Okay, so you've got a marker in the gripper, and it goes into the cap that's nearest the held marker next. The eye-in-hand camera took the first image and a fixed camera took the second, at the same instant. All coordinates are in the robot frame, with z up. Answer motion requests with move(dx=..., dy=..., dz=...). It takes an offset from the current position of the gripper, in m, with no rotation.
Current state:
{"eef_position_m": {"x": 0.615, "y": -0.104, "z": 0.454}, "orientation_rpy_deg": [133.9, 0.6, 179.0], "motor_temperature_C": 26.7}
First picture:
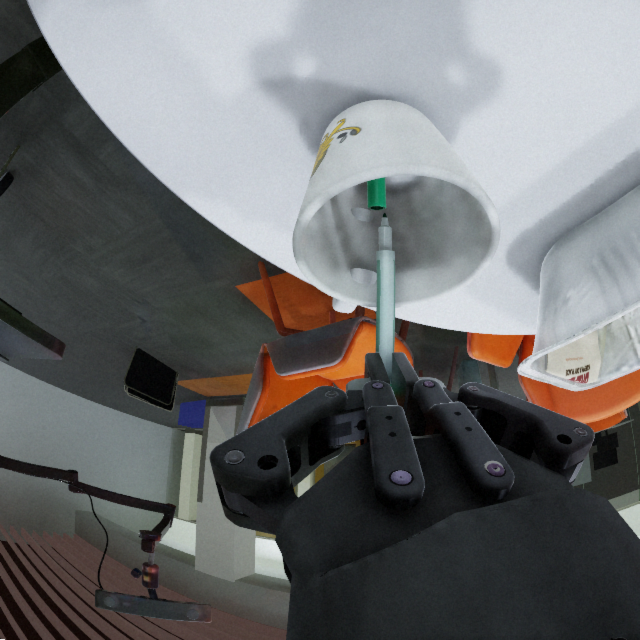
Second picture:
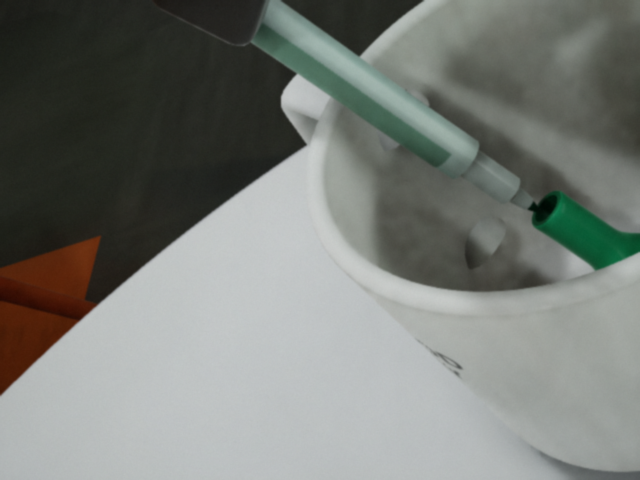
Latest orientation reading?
[133.9, 0.6, 179.0]
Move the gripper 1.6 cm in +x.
move(dx=0.016, dy=0.000, dz=0.000)
